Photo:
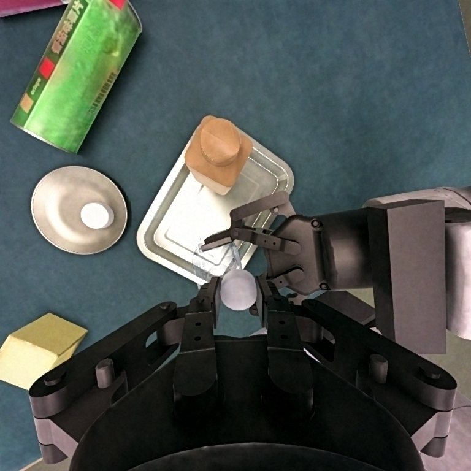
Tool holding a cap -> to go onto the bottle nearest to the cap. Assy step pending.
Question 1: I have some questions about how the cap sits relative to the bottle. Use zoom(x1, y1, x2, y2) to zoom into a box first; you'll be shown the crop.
zoom(180, 250, 280, 350)
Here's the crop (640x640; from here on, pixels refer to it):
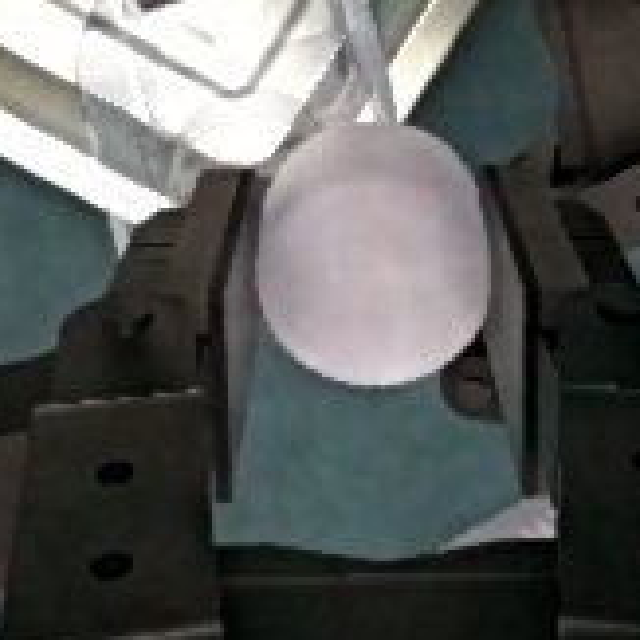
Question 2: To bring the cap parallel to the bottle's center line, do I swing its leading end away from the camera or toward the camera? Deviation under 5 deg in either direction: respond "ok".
ok
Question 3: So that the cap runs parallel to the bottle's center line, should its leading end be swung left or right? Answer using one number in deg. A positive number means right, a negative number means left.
-7
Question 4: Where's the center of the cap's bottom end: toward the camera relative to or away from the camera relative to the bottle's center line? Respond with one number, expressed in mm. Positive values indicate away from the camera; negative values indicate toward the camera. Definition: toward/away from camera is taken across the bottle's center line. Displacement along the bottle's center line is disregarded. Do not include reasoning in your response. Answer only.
3.8
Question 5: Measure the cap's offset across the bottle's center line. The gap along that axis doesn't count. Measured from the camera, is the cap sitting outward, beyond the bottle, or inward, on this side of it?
Outward
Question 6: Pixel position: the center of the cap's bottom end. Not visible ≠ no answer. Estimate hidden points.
(372, 222)
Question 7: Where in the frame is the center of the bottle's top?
(251, 160)
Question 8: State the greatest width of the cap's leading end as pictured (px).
222 px
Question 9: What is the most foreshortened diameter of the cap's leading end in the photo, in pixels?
203 px
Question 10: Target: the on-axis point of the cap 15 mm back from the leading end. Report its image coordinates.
(375, 280)
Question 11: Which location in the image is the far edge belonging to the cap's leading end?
(394, 320)
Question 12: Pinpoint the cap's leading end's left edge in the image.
(264, 242)
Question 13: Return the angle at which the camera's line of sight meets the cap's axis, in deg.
27 deg
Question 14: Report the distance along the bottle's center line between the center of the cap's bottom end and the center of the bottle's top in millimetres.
23.1 mm
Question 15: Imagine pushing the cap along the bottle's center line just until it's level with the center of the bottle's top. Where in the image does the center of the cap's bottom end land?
(352, 161)
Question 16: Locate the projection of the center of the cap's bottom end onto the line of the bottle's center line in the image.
(258, 222)
